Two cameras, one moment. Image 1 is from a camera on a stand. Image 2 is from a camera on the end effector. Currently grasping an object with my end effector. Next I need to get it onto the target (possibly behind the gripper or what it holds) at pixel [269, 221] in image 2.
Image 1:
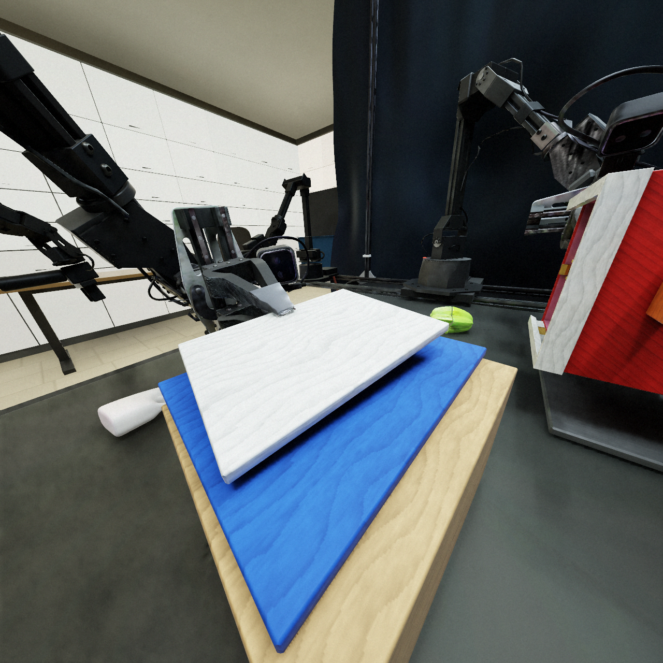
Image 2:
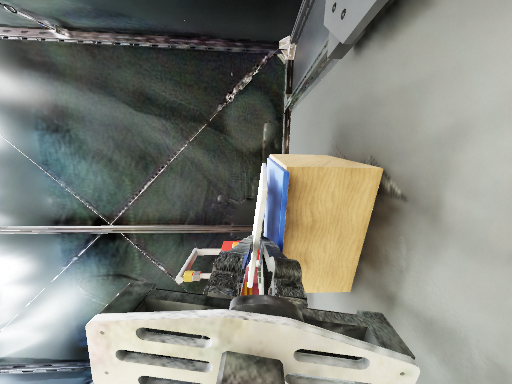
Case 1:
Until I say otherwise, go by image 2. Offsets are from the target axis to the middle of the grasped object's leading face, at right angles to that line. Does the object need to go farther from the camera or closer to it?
Farther from the camera, by 11.5 mm.
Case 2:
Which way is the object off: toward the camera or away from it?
Toward the camera, 11.5 mm.
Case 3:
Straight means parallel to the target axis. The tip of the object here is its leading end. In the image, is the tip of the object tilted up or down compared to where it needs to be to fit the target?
down
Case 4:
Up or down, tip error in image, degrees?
Down 7°
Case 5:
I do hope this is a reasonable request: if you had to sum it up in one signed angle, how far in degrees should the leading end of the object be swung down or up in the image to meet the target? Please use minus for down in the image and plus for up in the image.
+7°
